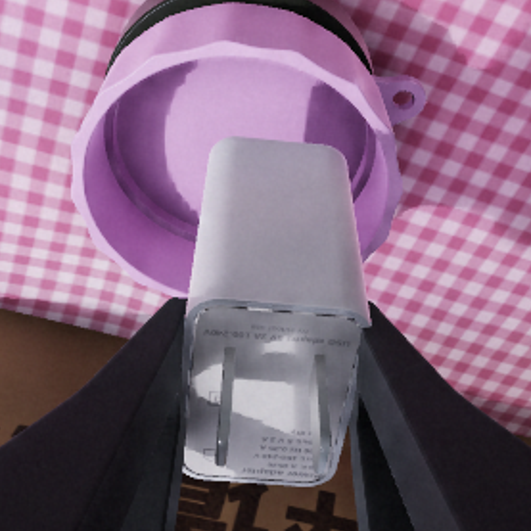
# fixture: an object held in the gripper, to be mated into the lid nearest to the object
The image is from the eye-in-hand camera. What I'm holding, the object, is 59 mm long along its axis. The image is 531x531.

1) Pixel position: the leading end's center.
(269, 222)

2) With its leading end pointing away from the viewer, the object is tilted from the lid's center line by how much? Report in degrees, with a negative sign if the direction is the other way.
+1.2

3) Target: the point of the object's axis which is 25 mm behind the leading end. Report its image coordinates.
(268, 312)

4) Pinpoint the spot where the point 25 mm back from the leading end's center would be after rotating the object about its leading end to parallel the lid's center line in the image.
(267, 314)

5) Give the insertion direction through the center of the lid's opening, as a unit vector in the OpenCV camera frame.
[0.01, -0.55, 0.83]

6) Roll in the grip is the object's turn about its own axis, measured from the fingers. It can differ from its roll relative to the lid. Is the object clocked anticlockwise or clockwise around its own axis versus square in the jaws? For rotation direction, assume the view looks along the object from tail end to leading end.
clockwise

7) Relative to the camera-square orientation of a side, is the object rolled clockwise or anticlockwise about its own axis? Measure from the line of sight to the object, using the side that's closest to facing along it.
clockwise

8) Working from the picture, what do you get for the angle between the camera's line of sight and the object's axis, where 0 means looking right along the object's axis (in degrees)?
37.6°

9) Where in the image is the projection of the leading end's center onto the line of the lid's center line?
(234, 216)

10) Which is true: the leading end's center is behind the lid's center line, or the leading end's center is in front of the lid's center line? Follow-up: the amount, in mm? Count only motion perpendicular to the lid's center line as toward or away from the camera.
behind, 1 mm

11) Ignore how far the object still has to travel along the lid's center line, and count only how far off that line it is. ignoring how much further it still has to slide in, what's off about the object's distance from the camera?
it's too far

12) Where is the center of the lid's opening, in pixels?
(236, 193)

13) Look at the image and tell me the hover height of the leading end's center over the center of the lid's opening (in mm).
8 mm

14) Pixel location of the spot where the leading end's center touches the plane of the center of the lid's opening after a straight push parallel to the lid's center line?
(270, 199)

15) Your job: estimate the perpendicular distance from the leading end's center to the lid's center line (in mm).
7 mm
